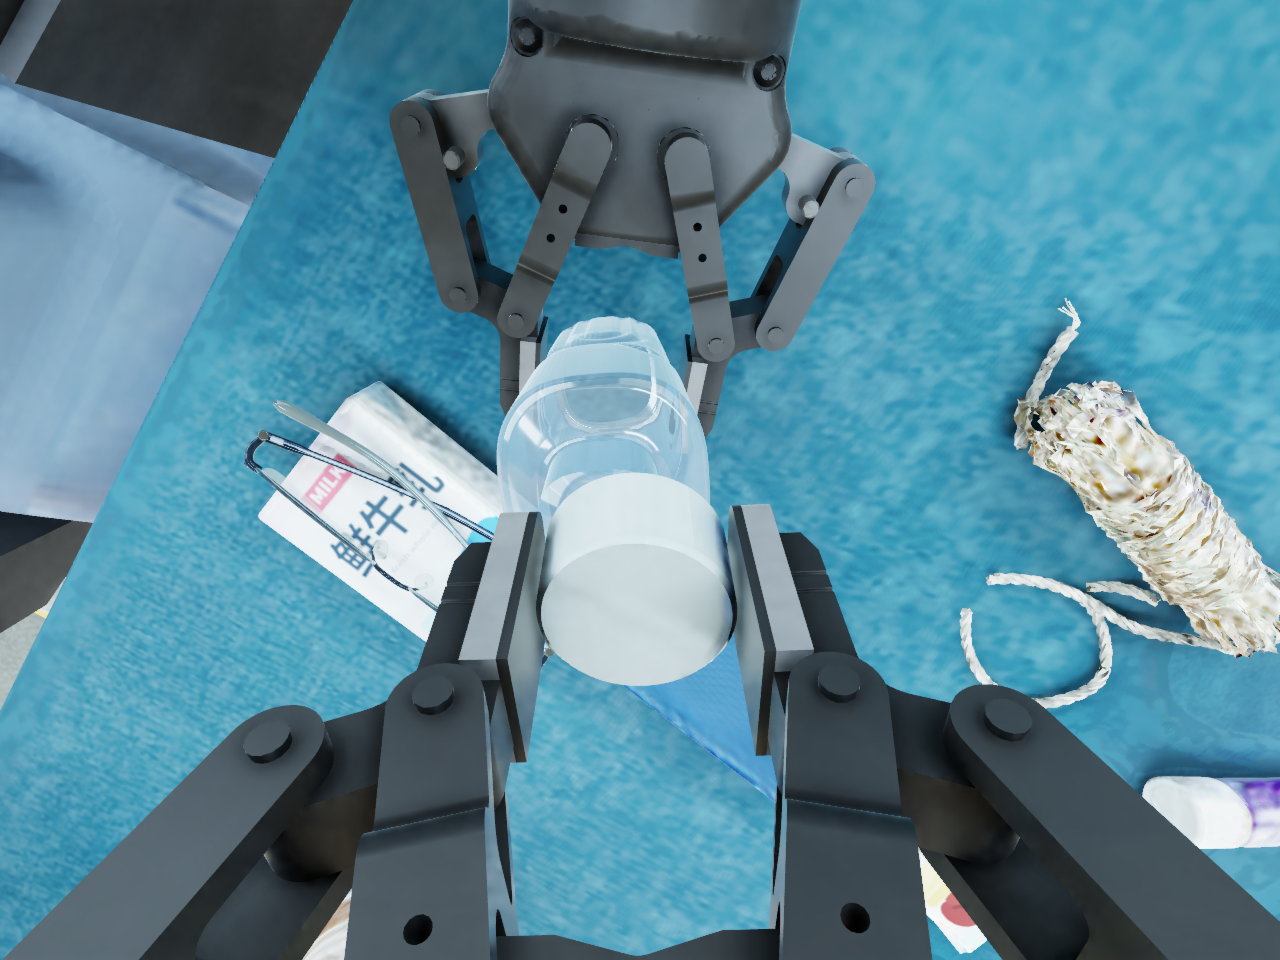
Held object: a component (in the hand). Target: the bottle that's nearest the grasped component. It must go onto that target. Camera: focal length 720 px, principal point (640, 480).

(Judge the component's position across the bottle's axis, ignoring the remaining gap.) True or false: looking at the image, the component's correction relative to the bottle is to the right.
False

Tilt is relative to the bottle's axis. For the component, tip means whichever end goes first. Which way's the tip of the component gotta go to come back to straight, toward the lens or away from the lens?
Away

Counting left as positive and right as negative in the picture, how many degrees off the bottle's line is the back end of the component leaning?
2°

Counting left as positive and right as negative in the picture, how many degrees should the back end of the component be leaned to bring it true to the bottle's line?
-2°
